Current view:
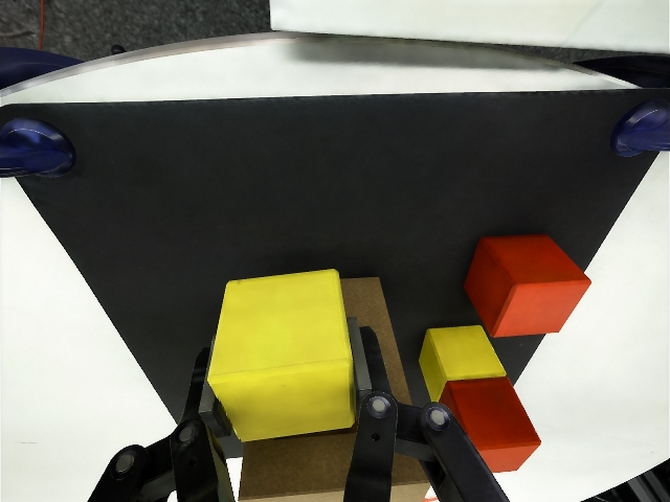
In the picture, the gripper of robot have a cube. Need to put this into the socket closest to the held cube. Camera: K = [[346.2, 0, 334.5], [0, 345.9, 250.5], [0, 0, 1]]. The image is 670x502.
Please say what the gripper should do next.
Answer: Swing the cube's back end 4° to the right, pivoting on its leading end. Move the cube 11 mm to the right and 10 mm further from the camera. Then slide it straight in.
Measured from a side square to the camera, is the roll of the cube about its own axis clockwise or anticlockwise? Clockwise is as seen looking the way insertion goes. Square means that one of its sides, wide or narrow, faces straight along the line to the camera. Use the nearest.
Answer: Clockwise
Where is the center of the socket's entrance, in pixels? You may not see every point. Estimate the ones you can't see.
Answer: (319, 385)
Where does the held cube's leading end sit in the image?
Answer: (296, 382)
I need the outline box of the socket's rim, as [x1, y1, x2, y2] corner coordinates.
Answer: [267, 342, 375, 440]
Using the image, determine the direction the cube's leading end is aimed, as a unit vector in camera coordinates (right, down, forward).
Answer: [0.06, 0.77, 0.63]
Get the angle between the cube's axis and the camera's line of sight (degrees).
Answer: 31°
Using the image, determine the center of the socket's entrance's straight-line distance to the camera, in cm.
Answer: 20.3 cm
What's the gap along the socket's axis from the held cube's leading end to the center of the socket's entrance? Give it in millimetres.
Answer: 23 mm
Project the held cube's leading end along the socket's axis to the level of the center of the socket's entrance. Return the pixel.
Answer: (299, 406)
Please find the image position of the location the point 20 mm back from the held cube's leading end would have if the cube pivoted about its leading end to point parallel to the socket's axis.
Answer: (293, 358)
